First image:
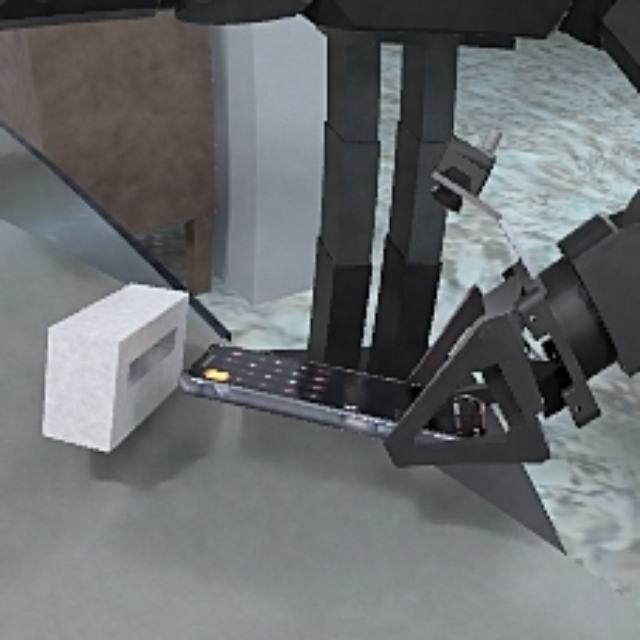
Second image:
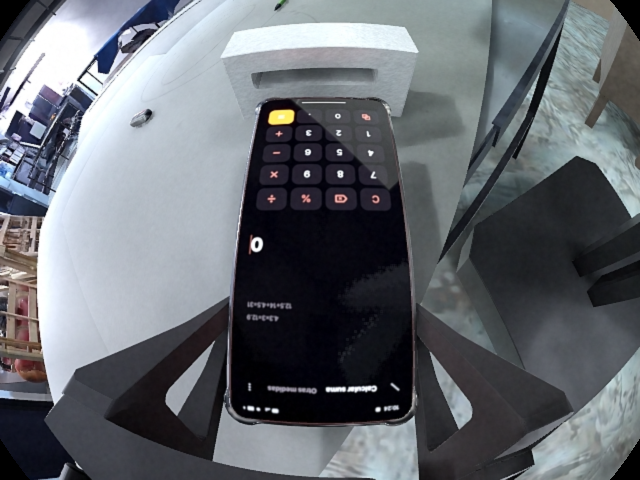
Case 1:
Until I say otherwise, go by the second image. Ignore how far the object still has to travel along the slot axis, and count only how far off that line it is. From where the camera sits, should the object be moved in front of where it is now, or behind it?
in front

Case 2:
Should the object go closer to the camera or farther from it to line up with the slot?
Closer

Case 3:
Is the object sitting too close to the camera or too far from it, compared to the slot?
Too far

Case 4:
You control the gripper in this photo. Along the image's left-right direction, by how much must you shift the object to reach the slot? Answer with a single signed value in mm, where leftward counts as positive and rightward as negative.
+5.6 mm

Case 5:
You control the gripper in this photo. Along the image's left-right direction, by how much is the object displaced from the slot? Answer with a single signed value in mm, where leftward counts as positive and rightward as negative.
-5.6 mm

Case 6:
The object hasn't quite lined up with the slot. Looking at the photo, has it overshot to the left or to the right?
It has overshot to the right.
